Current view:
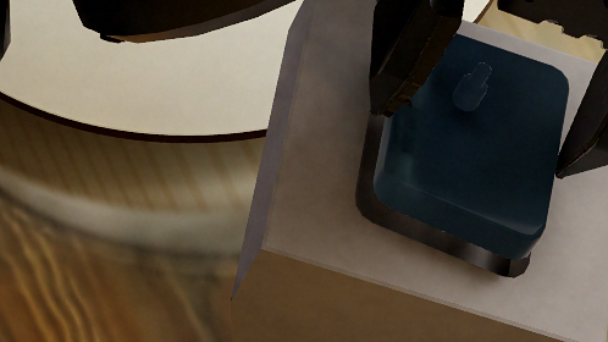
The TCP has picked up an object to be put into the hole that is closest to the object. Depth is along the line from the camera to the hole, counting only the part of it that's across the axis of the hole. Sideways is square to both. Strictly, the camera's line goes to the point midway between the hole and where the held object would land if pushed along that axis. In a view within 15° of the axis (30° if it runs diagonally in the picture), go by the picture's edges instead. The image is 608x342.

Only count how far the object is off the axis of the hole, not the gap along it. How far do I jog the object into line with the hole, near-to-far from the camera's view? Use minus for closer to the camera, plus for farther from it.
+3.2 mm

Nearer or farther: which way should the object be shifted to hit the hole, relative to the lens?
Farther

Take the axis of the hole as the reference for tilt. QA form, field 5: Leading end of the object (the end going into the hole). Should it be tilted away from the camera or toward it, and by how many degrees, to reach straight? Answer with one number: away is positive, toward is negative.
3°

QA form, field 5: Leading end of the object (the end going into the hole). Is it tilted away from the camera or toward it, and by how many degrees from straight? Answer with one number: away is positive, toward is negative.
-3°

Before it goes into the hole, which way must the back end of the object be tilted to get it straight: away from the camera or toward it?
The back end must be tilted 3° toward the camera.
